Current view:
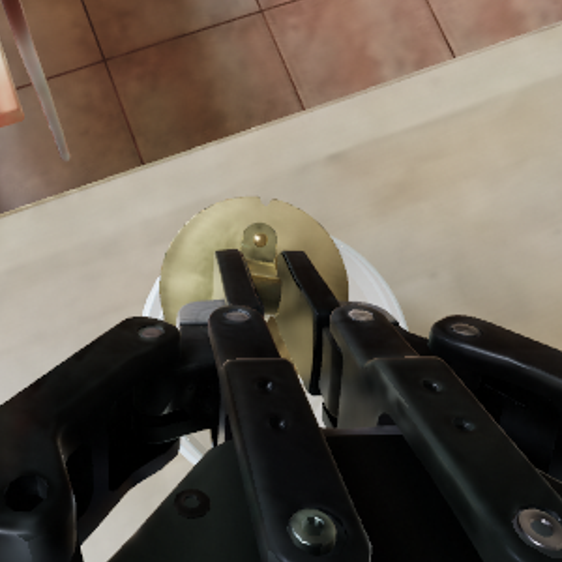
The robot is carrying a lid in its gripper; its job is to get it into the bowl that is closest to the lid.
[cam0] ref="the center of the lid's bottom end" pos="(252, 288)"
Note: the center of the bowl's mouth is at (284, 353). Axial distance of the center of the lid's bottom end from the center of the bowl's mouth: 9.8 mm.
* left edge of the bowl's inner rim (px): (157, 353)
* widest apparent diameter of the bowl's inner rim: 265 px
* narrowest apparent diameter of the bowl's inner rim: 246 px
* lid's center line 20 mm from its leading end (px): (257, 294)
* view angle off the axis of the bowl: 16°
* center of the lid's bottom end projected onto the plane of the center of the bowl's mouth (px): (245, 289)
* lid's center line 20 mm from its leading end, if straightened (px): (267, 286)

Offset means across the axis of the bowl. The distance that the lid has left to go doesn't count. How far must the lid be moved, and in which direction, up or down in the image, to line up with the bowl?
20.6 mm down

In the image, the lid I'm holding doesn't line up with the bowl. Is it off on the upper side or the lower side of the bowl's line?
upper

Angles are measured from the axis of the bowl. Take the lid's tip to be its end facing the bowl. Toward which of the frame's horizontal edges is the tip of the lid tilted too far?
Toward the top edge

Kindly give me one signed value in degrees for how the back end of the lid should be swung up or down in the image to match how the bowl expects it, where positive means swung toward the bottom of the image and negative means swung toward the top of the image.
-7°

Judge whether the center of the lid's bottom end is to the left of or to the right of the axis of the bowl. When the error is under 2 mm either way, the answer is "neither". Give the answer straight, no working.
left

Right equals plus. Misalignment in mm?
-12.1 mm
